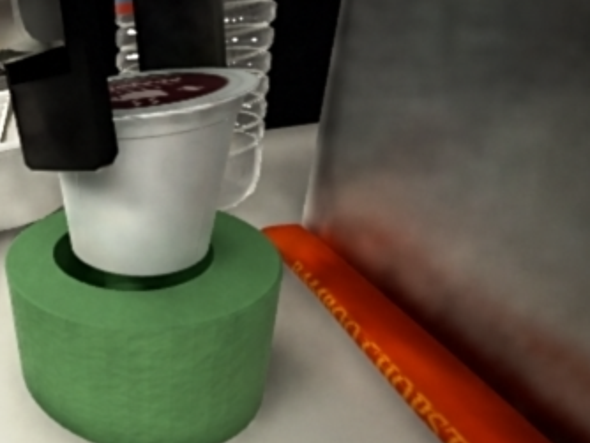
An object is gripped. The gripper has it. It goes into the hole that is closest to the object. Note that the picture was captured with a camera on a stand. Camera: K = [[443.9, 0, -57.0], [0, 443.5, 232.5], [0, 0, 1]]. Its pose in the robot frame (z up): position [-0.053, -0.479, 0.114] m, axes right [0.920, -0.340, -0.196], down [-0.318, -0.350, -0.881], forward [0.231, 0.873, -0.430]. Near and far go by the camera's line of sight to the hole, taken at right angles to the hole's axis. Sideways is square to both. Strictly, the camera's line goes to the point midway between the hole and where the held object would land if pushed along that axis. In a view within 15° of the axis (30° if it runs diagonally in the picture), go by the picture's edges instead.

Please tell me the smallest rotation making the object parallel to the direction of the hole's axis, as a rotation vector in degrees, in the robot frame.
[0, -1, 0]
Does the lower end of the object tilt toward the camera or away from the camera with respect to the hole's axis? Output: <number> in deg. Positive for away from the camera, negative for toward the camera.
-1
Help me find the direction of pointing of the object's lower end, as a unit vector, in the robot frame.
[-0.01, 0.00, -1.00]
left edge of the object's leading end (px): (72, 245)
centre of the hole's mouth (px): (128, 248)
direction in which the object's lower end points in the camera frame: [0.19, 0.89, 0.42]
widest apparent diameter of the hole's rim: 161 px
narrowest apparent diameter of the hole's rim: 75 px
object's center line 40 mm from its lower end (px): (136, 107)
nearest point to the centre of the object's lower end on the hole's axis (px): (128, 245)
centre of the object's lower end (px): (136, 245)
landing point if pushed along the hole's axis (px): (136, 248)
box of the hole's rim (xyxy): [53, 216, 214, 291]
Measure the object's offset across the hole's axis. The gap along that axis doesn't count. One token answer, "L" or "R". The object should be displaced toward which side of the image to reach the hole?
L
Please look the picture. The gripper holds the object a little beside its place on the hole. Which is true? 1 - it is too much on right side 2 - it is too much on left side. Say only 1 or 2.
1
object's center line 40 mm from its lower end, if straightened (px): (135, 108)
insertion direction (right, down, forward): [0.20, 0.88, 0.43]
